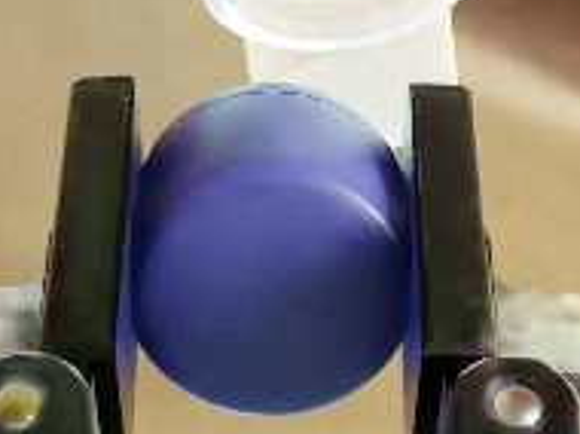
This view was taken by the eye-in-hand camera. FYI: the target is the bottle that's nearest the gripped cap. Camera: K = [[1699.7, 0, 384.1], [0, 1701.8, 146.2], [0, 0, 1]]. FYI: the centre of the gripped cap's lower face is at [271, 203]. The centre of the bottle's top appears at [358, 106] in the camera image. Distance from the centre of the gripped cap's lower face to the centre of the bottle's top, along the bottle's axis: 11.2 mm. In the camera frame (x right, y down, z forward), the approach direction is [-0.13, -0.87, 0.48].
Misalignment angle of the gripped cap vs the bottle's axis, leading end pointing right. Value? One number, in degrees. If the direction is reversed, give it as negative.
2
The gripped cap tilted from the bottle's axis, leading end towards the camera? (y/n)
No
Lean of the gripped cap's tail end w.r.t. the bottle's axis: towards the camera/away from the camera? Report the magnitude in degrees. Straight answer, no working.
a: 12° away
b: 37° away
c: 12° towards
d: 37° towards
d
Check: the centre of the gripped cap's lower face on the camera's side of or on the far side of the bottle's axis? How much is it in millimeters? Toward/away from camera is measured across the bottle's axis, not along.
0.7 mm to the camera's side
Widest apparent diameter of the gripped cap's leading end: 268 px
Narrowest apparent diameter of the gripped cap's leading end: 241 px
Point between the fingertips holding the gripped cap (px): [273, 137]
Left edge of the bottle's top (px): [256, 118]
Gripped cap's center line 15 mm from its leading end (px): [271, 266]
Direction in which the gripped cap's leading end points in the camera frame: [-0.06, -0.40, 0.92]
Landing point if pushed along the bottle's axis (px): [262, 114]
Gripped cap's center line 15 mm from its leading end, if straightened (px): [285, 329]
